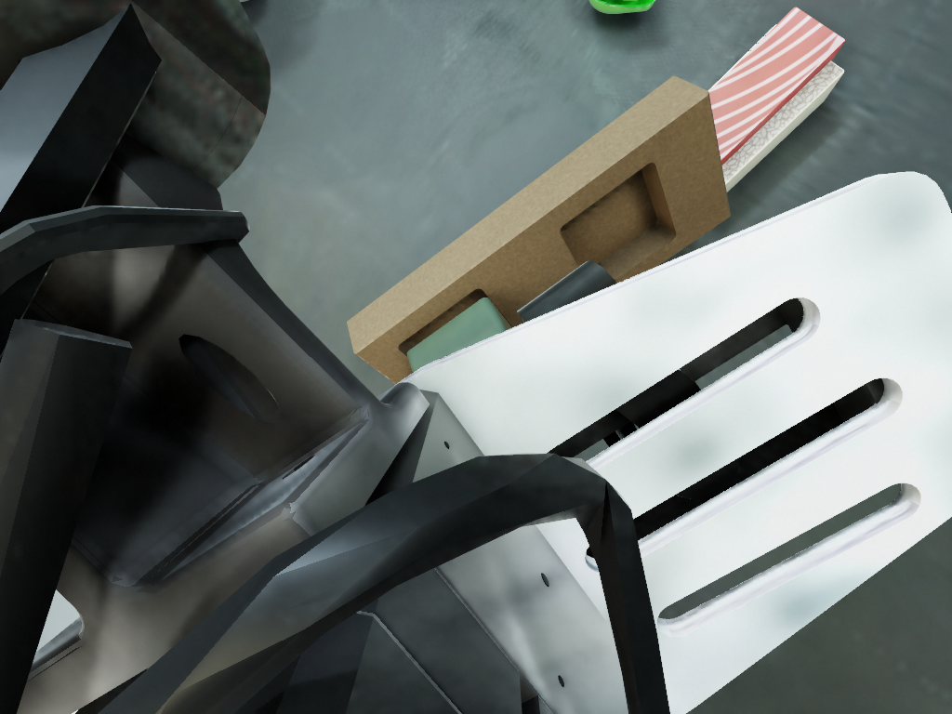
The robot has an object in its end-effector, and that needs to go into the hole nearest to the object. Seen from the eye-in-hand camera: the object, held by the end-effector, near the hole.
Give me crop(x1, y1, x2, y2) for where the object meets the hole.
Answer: crop(360, 240, 570, 450)
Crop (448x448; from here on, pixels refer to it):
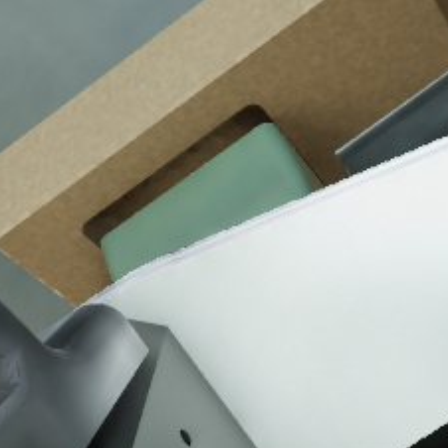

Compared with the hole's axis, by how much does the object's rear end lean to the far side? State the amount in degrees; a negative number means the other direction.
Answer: -1

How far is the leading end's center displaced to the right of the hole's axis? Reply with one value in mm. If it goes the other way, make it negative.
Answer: +1

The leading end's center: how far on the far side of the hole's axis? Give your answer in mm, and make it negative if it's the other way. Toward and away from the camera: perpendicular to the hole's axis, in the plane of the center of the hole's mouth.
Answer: +1

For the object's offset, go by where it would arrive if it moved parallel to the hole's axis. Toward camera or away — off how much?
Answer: 1 mm away from the camera.

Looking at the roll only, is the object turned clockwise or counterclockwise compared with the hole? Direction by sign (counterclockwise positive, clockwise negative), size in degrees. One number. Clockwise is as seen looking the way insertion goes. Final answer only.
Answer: 0

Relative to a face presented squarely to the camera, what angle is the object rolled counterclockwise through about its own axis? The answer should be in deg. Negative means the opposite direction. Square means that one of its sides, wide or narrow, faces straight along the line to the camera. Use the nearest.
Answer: +13
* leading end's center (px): x=235, y=236
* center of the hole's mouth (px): x=221, y=223
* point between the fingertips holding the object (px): x=265, y=295
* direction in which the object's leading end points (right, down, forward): [-0.31, -0.65, 0.69]
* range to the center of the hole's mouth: 19.3 cm
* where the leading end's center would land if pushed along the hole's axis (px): x=229, y=225
